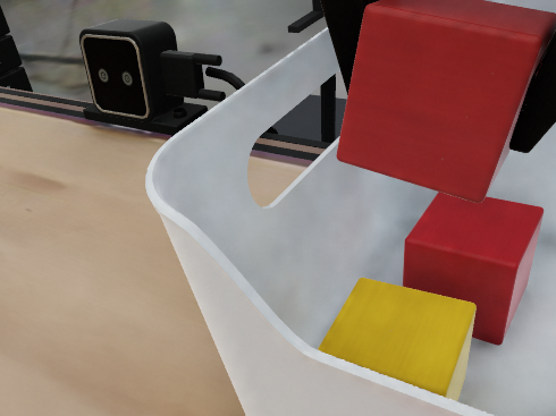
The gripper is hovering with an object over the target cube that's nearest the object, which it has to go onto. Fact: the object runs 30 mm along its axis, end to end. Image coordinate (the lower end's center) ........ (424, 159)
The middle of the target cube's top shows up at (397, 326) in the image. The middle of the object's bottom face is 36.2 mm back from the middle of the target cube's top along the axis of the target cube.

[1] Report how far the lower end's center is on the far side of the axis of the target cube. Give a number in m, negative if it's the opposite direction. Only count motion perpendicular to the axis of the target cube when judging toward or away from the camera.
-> +0.015

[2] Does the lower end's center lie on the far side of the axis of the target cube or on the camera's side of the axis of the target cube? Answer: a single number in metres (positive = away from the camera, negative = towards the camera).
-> +0.015

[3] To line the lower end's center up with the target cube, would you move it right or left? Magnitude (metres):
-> Left, 0.004 m

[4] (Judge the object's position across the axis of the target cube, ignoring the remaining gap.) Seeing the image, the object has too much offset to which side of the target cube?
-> The right

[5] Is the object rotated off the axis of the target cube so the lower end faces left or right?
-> Left

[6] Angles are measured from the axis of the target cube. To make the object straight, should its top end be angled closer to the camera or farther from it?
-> It should be angled closer to the camera.

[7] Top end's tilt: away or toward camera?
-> away
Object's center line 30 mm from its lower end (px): (467, 9)
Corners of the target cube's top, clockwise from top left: (359, 274), (478, 301), (446, 393), (312, 352)
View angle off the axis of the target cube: 45°
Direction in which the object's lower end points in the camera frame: [-0.09, 0.81, 0.58]
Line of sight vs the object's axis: 69°
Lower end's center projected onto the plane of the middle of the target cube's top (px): (415, 285)
